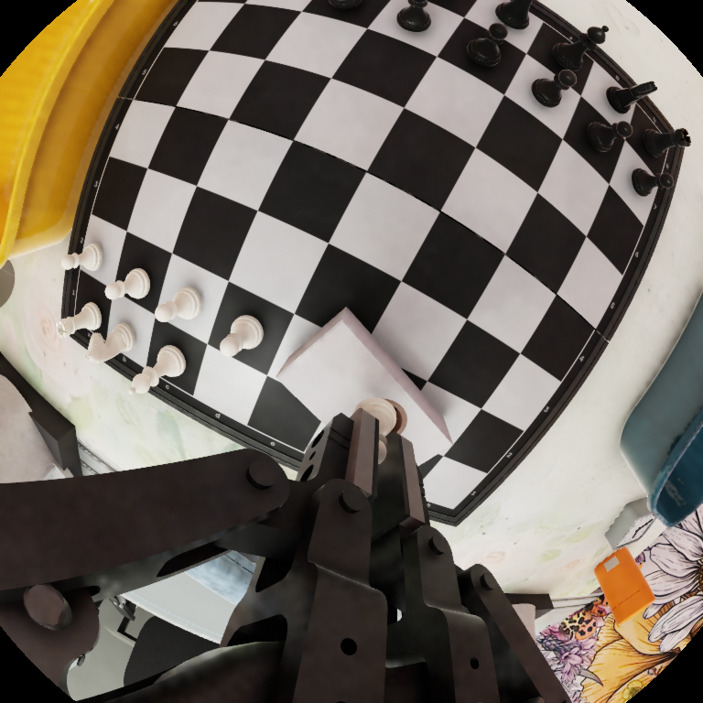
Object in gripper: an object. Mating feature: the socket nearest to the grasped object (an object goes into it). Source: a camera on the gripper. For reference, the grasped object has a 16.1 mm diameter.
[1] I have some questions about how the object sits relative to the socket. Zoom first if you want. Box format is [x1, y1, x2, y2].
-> [310, 330, 480, 500]
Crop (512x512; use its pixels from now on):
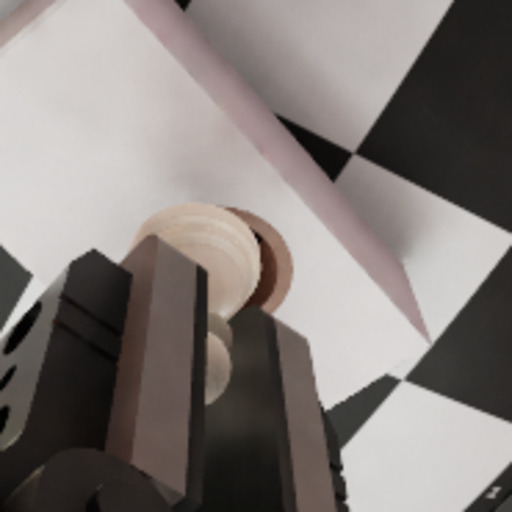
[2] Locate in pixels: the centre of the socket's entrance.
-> (214, 274)
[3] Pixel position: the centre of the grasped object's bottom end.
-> (193, 257)
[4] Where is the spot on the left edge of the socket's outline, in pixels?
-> (150, 277)
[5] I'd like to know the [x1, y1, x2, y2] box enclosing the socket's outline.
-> [150, 219, 277, 325]
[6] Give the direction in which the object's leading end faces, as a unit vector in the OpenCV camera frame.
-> [0.08, -0.35, 0.93]
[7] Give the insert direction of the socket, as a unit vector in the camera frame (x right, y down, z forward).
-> [0.05, -0.35, 0.93]
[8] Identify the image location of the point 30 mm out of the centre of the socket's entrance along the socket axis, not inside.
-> (221, 417)
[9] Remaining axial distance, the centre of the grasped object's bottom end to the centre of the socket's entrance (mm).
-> 13.6 mm
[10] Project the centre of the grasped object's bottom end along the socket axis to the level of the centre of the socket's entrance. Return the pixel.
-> (192, 203)
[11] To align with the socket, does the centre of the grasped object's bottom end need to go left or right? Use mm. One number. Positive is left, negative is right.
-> -2.6
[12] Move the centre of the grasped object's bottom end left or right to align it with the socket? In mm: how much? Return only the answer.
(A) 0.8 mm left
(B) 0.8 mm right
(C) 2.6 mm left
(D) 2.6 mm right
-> D
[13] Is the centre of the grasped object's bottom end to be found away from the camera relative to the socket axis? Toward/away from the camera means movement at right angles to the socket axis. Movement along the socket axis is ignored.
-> No
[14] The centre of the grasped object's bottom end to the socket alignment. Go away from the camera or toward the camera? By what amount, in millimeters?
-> Away, 11.9 mm
